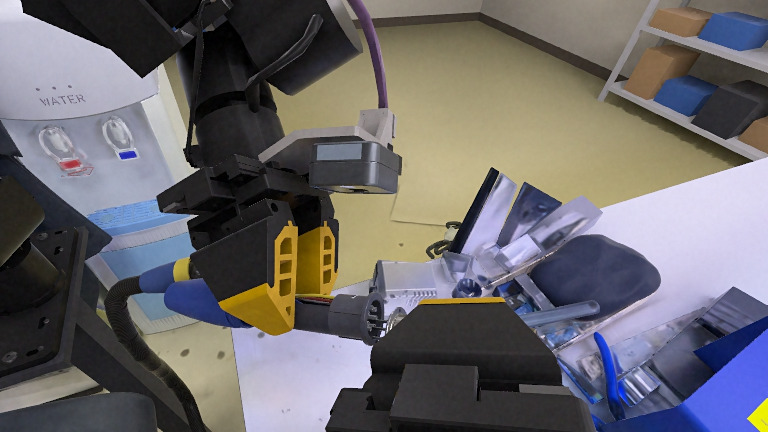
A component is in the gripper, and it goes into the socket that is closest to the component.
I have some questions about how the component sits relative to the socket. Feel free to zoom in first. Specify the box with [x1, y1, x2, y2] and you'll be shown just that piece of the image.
[300, 280, 420, 400]
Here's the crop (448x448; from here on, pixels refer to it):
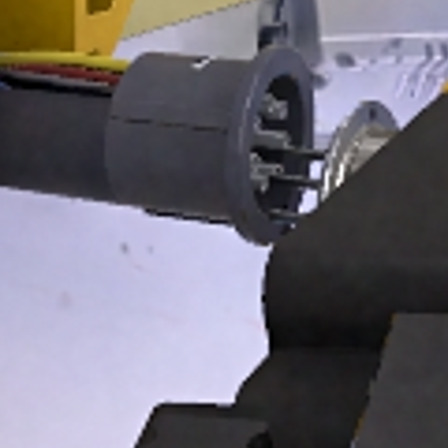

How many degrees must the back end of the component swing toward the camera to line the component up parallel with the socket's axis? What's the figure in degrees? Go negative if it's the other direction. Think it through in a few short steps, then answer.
If it were straight, the component would be seen about 68° from end-on
It's seen about 61° from end-on
Its back end leans 68 - 61 = 7° toward the camera, so its leading end points away from the camera
=> -7

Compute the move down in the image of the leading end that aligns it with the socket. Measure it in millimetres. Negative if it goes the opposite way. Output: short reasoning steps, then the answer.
Leading end at [287, 189], socket at [280, 143]
Gap along the axis ≈ 1.5 mm
Pushed straight in, it lands at [278, 188]
Its miss has a component of 44.6 px down in the image
Scale that way ≈ 6.77 px/mm
Offset = 44.6 / 6.77 = 6.6 mm
=> -6.6

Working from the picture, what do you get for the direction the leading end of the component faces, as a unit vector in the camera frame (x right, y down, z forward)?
[-0.88, 0.05, 0.47]

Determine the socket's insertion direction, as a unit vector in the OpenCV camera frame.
[-0.93, 0.00, 0.37]

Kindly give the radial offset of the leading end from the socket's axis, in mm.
6.8 mm
